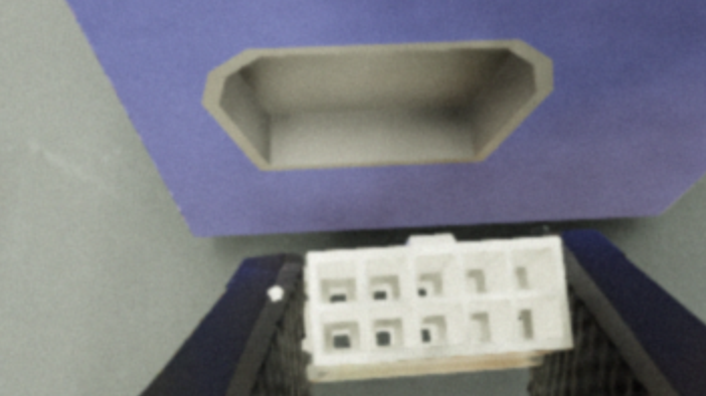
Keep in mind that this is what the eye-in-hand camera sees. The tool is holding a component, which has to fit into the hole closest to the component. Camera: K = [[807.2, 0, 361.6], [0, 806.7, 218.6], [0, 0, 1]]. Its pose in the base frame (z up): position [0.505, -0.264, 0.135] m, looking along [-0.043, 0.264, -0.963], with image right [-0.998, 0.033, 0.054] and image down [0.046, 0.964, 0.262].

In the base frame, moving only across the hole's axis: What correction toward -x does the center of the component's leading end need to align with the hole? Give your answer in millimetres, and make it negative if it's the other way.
-3.2

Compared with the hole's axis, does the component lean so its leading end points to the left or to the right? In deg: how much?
left, 0.1 degrees
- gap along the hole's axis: 16.0 mm

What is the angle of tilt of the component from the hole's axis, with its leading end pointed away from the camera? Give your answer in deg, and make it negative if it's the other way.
-7.4
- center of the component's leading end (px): (419, 254)
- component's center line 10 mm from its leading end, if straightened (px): (427, 352)

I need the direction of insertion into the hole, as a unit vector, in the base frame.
[0.00, -0.82, -0.57]

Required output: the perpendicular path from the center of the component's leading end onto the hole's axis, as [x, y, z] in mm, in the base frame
[3.2, 0.2, -0.3]

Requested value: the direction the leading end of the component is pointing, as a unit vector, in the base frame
[0.01, -0.89, -0.46]
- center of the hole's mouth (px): (377, 114)

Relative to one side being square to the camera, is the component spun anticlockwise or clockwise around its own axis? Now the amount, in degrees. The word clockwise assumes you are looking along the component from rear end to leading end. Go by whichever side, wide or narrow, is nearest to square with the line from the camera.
clockwise, 6.7 degrees

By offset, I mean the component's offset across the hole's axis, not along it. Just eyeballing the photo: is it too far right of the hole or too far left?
It's too far right.

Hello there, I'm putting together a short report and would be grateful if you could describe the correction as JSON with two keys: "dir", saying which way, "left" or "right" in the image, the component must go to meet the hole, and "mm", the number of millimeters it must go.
{"dir": "left", "mm": 3.2}
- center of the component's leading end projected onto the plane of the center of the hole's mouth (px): (407, 111)
